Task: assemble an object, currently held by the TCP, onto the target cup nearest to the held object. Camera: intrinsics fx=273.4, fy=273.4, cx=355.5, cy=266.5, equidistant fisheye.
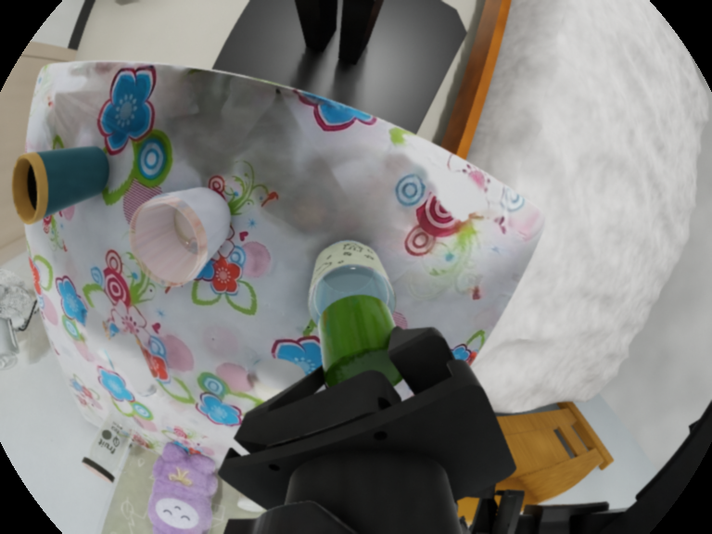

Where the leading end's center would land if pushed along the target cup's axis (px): [353, 311]
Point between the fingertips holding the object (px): [365, 352]
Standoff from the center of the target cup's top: 15.7 mm
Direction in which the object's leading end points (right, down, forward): [-0.17, -0.54, 0.82]
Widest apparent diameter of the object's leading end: 74 px
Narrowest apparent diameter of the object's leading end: 51 px
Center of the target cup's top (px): [352, 307]
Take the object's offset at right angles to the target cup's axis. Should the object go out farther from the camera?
No
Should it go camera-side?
Yes.
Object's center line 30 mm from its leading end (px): [363, 356]
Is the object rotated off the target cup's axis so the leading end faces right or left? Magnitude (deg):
Left, 4.3°
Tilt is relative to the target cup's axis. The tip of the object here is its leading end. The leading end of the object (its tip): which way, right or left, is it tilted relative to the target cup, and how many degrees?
Left, 4.3°
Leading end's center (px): [355, 323]
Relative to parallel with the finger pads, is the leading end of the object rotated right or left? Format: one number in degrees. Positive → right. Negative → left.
0.6
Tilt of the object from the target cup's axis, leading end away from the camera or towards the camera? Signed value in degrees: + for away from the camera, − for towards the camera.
-9.9
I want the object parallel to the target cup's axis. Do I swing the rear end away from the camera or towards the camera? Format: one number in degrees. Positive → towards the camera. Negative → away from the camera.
9.9
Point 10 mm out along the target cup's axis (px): [353, 314]
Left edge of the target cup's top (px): [310, 312]
